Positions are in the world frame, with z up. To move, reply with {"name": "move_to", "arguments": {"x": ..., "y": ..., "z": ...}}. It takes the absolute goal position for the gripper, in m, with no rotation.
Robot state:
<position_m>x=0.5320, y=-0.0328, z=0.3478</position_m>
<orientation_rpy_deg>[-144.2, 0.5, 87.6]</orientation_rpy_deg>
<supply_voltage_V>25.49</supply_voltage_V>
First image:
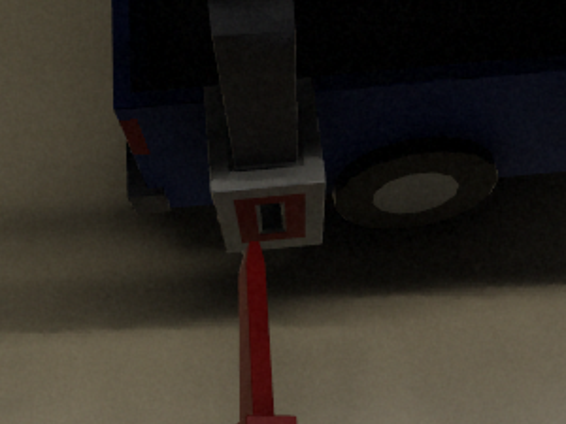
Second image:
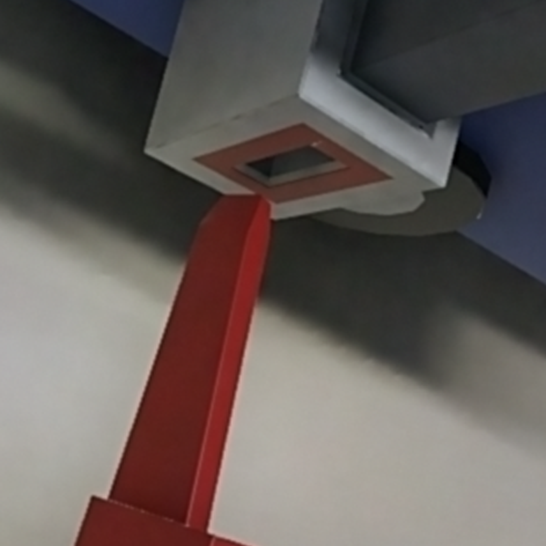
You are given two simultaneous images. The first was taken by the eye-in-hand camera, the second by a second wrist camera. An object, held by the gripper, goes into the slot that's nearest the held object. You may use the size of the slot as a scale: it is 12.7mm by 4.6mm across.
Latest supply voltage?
25.49 V

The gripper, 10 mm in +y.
{"name": "move_to", "arguments": {"x": 0.5320, "y": -0.0228, "z": 0.3478}}
